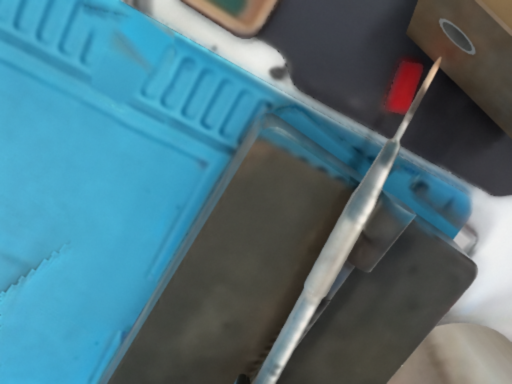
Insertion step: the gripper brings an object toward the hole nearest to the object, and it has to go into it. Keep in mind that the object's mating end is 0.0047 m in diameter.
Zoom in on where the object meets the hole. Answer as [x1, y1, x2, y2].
[330, 0, 510, 180]
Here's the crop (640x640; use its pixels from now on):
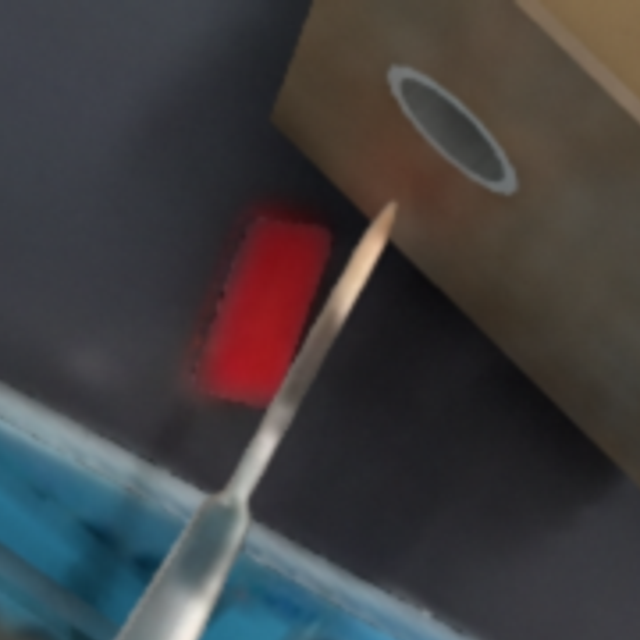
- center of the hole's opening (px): (451,130)
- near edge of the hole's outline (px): (466,115)
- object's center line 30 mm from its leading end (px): (194,573)
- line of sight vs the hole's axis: 75 degrees
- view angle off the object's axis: 78 degrees
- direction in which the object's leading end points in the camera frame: [0.43, -0.88, -0.18]
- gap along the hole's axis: 4.0 mm
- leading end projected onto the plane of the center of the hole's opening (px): (438,160)
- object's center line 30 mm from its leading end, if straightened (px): (84,494)
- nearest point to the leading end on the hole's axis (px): (404,174)

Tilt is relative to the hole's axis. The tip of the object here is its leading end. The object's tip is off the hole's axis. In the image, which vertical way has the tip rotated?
Up

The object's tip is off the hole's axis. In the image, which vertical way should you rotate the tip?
Down

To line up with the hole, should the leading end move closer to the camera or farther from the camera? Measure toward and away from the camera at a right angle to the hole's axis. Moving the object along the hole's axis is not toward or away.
closer

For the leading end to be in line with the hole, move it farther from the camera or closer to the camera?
closer
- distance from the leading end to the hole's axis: 7.7 mm
